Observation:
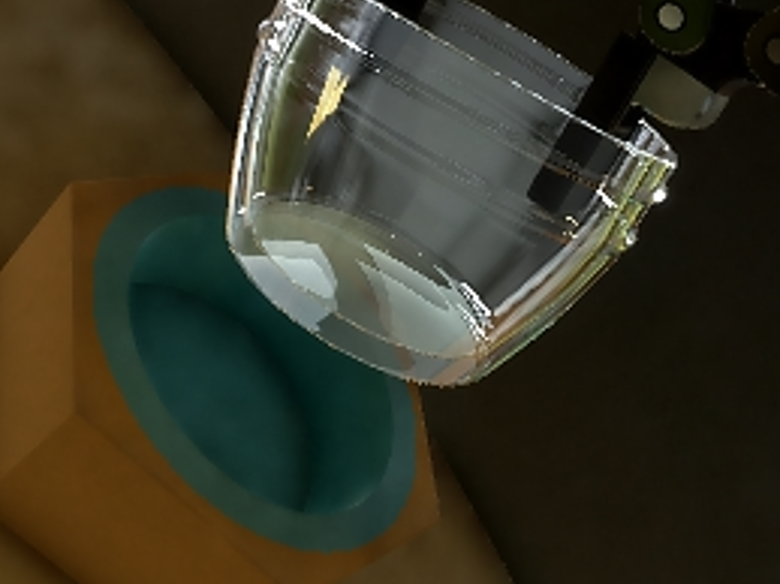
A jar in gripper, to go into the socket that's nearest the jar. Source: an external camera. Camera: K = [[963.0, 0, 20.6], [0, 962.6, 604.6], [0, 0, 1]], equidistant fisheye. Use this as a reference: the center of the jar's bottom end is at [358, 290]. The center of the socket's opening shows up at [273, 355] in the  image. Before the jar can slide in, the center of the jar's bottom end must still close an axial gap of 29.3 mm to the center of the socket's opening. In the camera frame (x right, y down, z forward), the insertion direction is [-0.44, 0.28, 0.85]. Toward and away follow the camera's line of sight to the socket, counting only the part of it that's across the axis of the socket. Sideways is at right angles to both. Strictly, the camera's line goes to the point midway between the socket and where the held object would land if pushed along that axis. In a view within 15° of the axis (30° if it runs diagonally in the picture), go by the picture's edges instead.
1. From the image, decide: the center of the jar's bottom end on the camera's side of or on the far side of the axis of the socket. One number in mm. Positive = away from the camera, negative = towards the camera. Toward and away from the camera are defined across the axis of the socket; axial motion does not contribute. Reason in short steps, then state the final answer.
Leading end at [358, 290], socket at [273, 355]
Gap along the axis ≈ 29.3 mm
Pushed straight in, it lands at [276, 351]
Its miss has a component of 4.7 px away from the camera
Scale that way ≈ 2.5 px/mm
Offset = 4.7 / 2.5 = 1.9 mm
So: 1.9
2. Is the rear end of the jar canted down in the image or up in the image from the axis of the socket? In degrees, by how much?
up, 20 deg
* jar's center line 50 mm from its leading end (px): [466, 101]
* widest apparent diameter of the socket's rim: 341 px
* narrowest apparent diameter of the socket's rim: 207 px
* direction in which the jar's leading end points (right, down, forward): [-0.26, 0.59, 0.77]
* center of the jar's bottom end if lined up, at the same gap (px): [355, 294]
